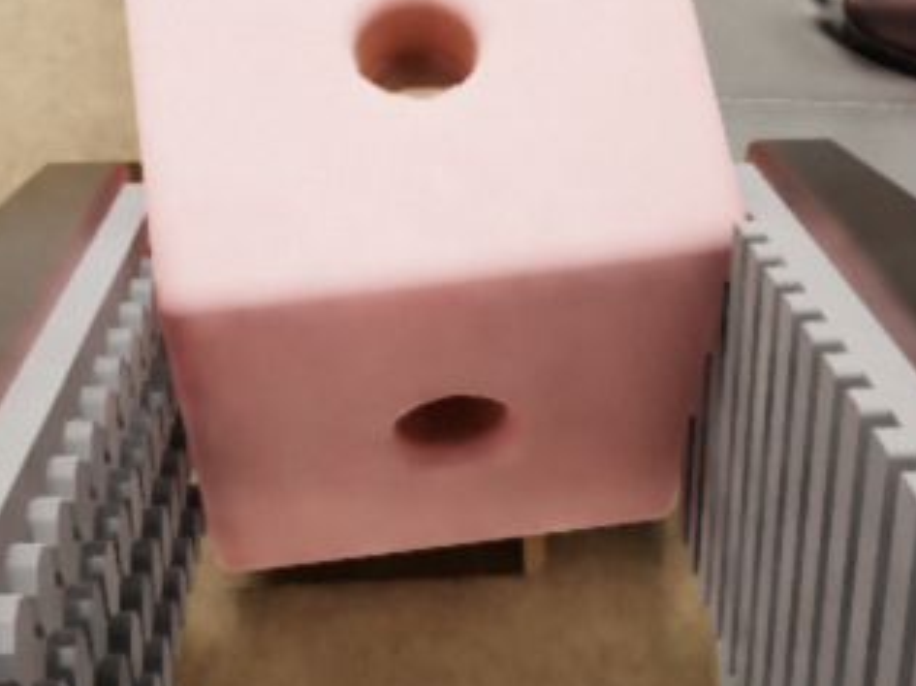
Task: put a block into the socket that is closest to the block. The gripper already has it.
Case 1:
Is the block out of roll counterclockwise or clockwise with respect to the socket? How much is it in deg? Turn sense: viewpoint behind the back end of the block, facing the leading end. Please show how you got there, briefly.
Across its leading end, its midline runs from [196, 381] to [634, 328]
Matched to the socket, that would run from [195, 365] to [637, 344]
So it's rolled about 5° counterclockwise
Answer: counterclockwise, 5°
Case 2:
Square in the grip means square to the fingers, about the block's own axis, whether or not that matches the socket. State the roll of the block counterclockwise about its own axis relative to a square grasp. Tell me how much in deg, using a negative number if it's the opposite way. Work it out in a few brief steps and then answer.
Across its leading end, its midline runs from [196, 381] to [634, 328]
Square in the fingers, that would run from [196, 360] to [638, 349]
So it's rolled about 7° counterclockwise
Answer: +7
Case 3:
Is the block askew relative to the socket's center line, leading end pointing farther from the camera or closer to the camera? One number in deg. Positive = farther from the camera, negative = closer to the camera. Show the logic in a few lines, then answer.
Leading end at [416, 355]
20 mm back along its center line: [416, 158]
If it were straight, that would be at [421, 249]
The difference has a component of 96.1 px farther from the camera
At about 17.32 px/mm, that's 96.1 / 17.32 = 5.5 mm
Its back end leans asin(5.5 / 20) = 16° that way, so its leading end points closer to the camera
Answer: -16
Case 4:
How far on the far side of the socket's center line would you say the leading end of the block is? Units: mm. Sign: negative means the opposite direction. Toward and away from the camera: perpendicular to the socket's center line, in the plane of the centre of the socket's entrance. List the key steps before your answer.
Leading end at [416, 355], socket at [314, 366]
Gap along the axis ≈ 4.3 mm
Pushed straight in, it lands at [416, 373]
Its miss has a component of 12.5 px closer to the camera
Scale that way ≈ 14.15 px/mm
Offset = 12.5 / 14.15 = 0.9 mm
Answer: -0.9
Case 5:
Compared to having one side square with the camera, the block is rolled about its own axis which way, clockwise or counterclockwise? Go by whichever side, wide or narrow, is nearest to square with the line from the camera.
counterclockwise
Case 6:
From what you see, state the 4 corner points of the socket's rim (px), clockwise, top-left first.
[87, 163], [522, 143], [546, 573], [101, 593]
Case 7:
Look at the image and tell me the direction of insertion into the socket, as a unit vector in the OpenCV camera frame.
[0.00, 0.09, 1.00]
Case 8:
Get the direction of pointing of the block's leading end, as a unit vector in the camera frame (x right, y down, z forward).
[0.01, 0.36, 0.93]
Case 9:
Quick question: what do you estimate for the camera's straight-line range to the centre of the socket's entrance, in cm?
12.7 cm
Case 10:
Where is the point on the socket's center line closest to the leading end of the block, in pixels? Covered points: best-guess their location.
[311, 347]
